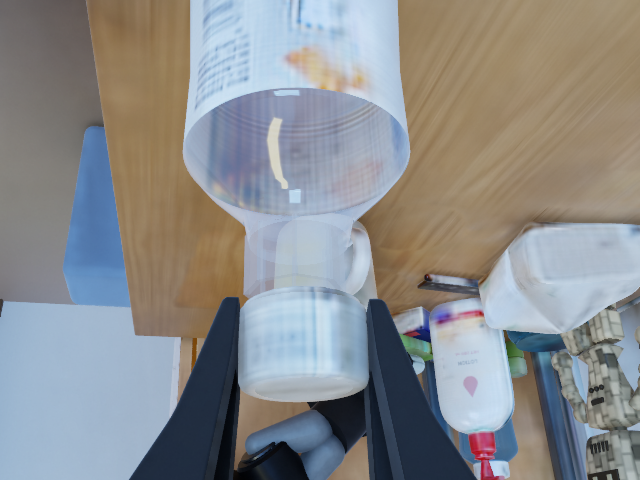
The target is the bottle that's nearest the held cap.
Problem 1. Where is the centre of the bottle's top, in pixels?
(294, 293)
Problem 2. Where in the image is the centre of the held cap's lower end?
(302, 306)
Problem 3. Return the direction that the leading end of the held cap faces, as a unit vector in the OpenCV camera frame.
[-0.03, -0.90, 0.44]
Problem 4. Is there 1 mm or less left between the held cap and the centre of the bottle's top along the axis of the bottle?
No
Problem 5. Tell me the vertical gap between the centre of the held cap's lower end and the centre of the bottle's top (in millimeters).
4 mm
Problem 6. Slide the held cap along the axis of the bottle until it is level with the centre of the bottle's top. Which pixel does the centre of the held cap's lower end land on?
(301, 290)
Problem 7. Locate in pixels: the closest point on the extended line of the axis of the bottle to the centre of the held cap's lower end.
(295, 309)
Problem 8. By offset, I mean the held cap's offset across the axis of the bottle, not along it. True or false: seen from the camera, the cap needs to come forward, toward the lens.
False
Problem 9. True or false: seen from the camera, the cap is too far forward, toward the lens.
True
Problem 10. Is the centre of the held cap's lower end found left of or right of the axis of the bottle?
Right
